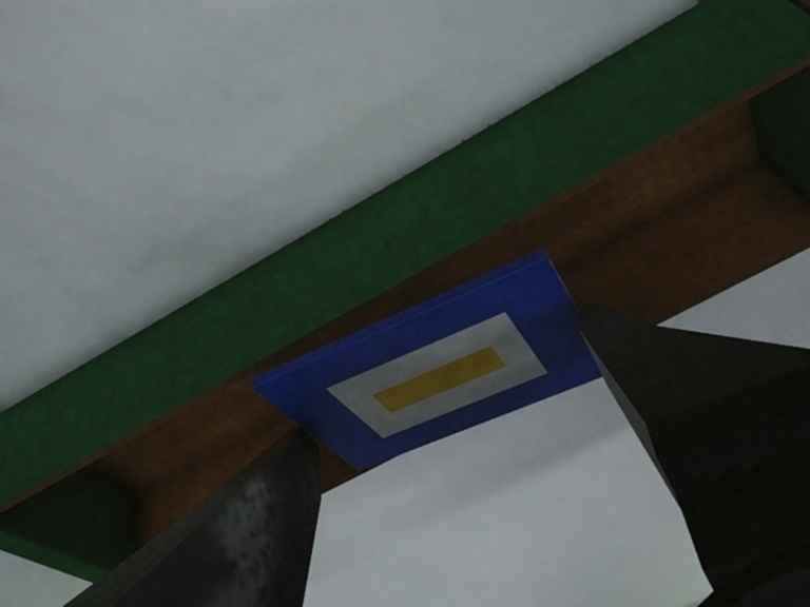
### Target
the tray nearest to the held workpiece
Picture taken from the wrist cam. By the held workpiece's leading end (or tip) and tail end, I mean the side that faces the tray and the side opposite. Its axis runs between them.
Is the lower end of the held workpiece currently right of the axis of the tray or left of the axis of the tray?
Right
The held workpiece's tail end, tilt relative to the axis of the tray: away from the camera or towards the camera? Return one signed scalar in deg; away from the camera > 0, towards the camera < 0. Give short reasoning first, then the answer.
If it were straight, the held workpiece would be seen about 53° from end-on
It's seen about 54° from end-on
Its tail end leans 54 - 53 = 1° away from the camera, so its leading end points towards the camera
Answer: 1
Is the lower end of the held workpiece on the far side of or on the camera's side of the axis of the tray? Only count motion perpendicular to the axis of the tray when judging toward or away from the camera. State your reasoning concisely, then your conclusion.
Leading end at (436, 370), tray at (406, 376)
Gap along the axis ≈ 7.8 mm
Pushed straight in, it lands at (427, 345)
Its miss has a component of 23.1 px towards the camera
Scale that way ≈ 2.54 px/mm
Offset = 23.1 / 2.54 = 9.1 mm
Answer: Camera's side
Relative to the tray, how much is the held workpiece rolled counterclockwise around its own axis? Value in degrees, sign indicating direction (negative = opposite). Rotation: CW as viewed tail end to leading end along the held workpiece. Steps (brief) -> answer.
Across its leading end, its midline runs from (309, 423) to (579, 310)
Matched to the tray, that would run from (307, 421) to (580, 312)
So it's rolled about 1° counterclockwise
Answer: 1
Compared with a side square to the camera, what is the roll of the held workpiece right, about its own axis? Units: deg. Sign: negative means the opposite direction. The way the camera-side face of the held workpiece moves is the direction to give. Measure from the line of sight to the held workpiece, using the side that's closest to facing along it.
-20
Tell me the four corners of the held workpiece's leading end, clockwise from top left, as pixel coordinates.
(251, 377), (543, 247), (609, 363), (357, 461)
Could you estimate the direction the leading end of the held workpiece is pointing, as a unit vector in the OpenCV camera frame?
[-0.11, -0.74, 0.67]
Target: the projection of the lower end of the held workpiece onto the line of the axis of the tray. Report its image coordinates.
(414, 401)
